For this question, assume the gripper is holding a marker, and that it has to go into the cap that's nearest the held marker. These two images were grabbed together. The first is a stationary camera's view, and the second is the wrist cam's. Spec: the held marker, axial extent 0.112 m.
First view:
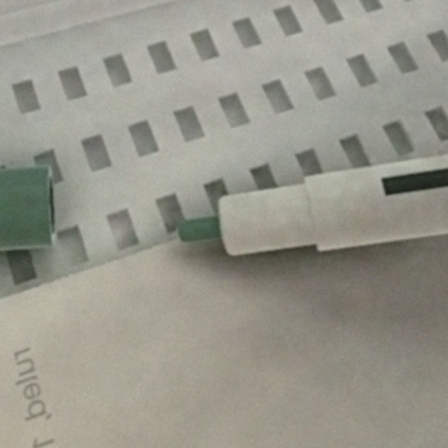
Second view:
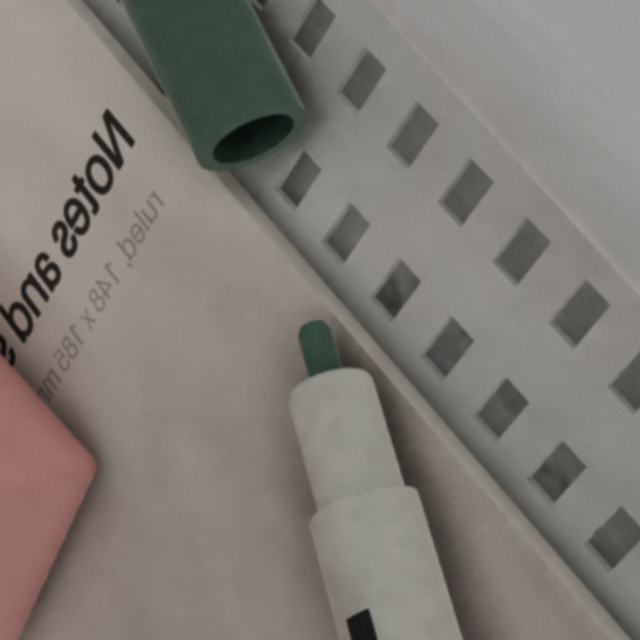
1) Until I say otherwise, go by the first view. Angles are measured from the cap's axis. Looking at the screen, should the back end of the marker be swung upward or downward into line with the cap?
downward
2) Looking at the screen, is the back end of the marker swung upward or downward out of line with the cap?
upward
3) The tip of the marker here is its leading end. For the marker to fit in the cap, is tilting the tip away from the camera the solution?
No
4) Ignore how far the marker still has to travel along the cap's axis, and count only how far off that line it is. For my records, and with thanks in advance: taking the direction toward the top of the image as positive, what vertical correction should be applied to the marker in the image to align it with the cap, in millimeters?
+6.2 mm
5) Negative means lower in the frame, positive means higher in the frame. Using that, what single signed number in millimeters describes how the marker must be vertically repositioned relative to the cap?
+6.2 mm
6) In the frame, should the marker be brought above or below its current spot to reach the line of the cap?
Above
